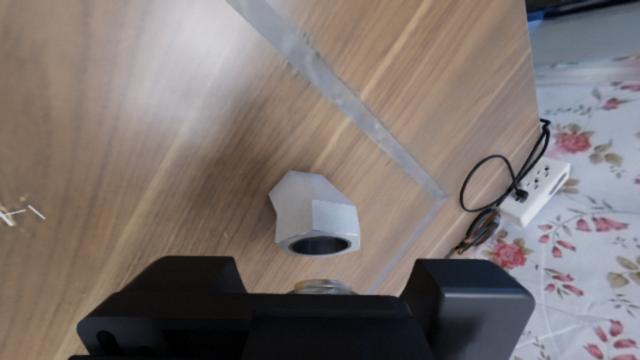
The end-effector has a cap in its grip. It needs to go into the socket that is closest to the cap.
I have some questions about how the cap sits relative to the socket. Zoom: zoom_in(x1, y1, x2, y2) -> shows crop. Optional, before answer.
zoom_in(280, 210, 380, 310)
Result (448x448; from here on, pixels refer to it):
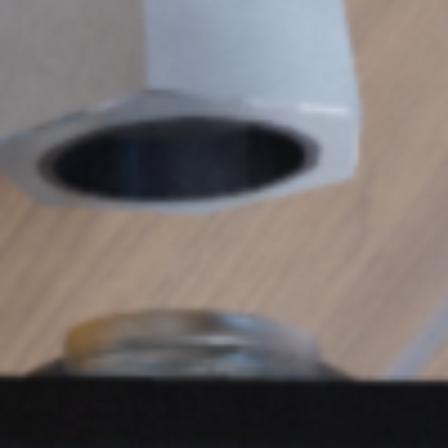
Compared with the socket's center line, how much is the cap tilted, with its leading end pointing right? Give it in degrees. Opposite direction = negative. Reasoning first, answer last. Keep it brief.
Leading end at (193, 341)
10 mm back along its center line: (192, 415)
If it were straight, that would be at (197, 415)
The difference has a component of 4.9 px left
At about 6.62 px/mm, that's 4.9 / 6.62 = 0.7 mm
Its tail end leans asin(0.7 / 10) = 4° that way, so its leading end points right
Final answer: 4
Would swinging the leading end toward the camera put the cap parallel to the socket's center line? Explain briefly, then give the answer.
If it were straight, the cap would be seen about 83° from end-on
It's seen about 78° from end-on
Its tail end leans 83 - 78 = 5° toward the camera, so its leading end points away from the camera
Final answer: Yes
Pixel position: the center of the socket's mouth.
(180, 165)
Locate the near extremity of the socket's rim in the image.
(178, 122)
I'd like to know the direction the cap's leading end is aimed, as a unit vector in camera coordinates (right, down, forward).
[0.03, -0.76, 0.65]
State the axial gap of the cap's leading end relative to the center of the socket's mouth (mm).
28.0 mm
